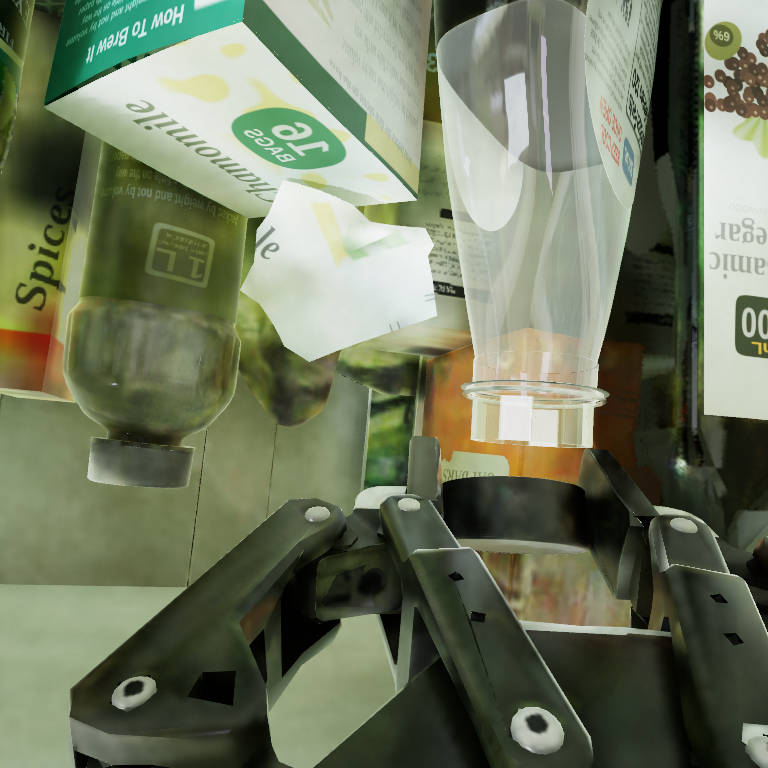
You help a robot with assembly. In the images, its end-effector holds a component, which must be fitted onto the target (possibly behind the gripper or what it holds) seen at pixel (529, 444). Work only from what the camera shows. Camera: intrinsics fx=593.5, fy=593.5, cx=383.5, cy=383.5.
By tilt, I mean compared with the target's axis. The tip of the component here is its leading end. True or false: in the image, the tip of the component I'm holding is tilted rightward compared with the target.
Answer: False
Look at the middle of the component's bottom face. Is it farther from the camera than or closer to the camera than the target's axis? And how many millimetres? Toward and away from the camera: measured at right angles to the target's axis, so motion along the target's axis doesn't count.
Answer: Hard to tell from this view: somewhere between 23.0 mm closer and 2.0 mm farther. A closer look or another angle would help.
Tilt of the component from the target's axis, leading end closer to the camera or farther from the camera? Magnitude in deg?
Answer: farther, 11°
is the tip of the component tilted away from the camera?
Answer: yes
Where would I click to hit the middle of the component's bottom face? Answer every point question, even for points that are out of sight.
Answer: (509, 489)
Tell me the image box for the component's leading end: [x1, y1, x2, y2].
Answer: [438, 475, 585, 500]
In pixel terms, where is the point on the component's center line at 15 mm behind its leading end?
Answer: (510, 546)
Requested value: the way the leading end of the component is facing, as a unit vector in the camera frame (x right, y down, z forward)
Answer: [0.05, -0.94, 0.33]
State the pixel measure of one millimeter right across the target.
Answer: 3.6
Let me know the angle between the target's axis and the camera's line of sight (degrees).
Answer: 87°
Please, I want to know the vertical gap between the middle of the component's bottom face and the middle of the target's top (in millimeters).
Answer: 12.8 mm
